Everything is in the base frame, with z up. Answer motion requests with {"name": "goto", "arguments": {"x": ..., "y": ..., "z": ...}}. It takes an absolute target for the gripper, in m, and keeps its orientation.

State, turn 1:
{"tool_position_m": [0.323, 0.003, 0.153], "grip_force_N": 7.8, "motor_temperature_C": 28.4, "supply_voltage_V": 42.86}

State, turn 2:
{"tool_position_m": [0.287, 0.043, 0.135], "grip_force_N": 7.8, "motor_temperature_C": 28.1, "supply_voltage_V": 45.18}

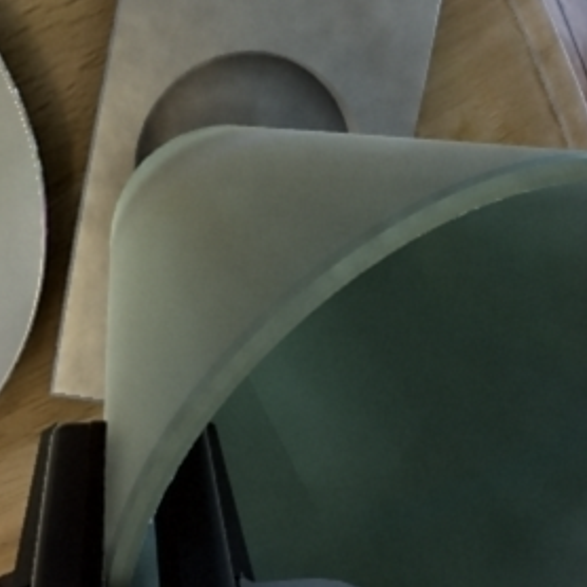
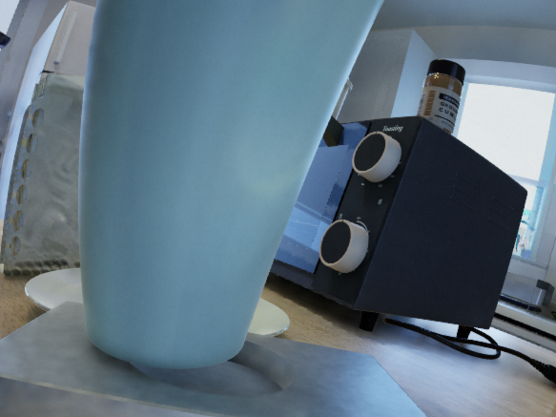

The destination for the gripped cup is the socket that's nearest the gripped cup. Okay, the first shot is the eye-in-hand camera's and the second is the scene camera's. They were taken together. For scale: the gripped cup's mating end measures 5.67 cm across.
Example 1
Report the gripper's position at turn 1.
[0.323, 0.003, 0.153]

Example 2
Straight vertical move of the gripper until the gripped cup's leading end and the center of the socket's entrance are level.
{"name": "goto", "arguments": {"x": 0.287, "y": 0.043, "z": 0.131}}
